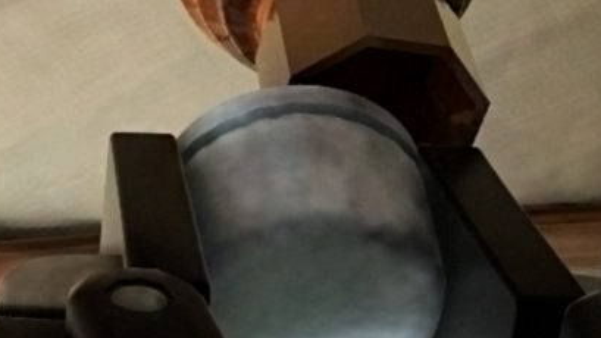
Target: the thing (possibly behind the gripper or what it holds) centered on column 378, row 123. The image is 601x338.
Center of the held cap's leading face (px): [286, 188]
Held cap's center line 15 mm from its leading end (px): [304, 282]
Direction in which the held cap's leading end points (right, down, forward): [0.04, -0.62, 0.78]
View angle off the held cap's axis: 42 degrees
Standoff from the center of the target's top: 5 mm
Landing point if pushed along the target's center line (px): [281, 160]

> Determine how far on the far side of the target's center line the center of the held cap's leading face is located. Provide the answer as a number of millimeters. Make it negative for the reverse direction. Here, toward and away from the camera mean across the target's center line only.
2

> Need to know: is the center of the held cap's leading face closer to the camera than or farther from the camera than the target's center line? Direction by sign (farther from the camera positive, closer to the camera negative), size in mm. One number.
2

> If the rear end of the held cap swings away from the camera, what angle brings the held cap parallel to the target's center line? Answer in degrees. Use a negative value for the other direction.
-1
